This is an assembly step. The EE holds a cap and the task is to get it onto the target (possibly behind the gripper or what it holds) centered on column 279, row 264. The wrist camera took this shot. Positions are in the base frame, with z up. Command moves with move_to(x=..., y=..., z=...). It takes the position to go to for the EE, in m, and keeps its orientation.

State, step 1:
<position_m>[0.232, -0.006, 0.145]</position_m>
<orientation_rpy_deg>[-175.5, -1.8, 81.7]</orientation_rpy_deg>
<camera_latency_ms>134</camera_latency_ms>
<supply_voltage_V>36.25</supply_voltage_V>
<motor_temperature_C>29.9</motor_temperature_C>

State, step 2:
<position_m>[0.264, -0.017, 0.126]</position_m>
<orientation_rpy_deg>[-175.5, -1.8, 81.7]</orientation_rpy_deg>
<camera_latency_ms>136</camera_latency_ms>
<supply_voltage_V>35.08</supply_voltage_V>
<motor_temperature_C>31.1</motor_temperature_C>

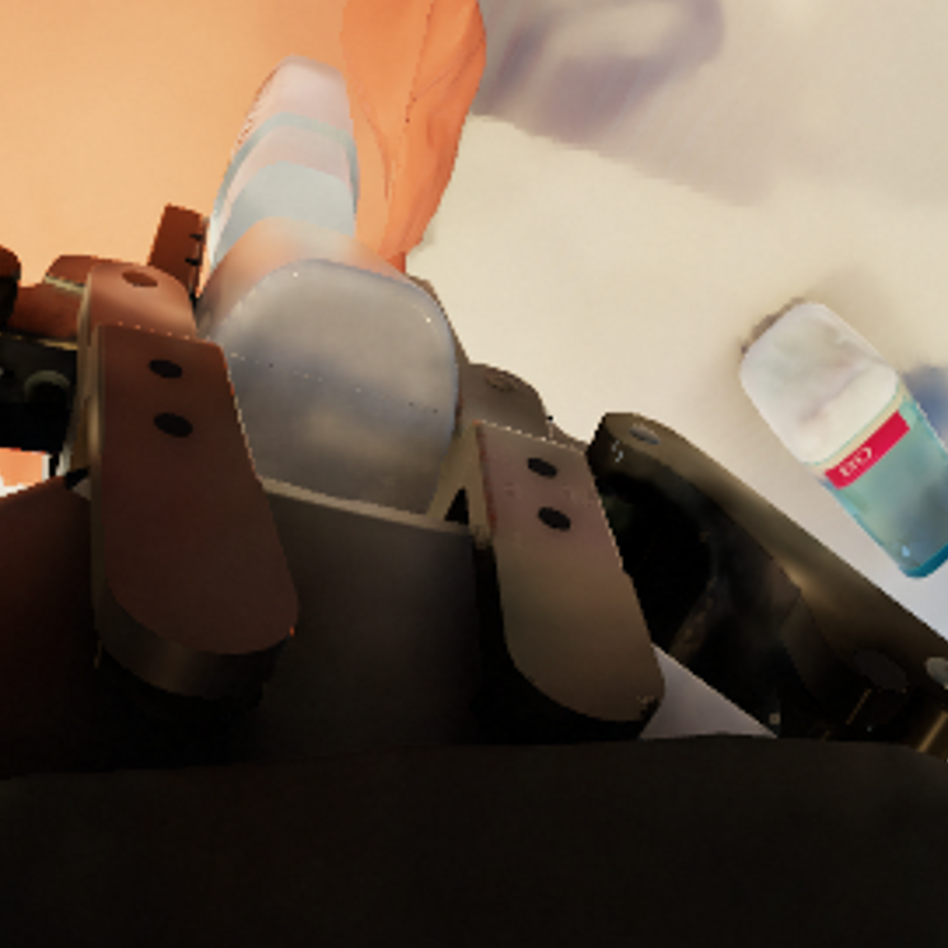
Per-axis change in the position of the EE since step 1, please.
[0.032, -0.011, -0.019]
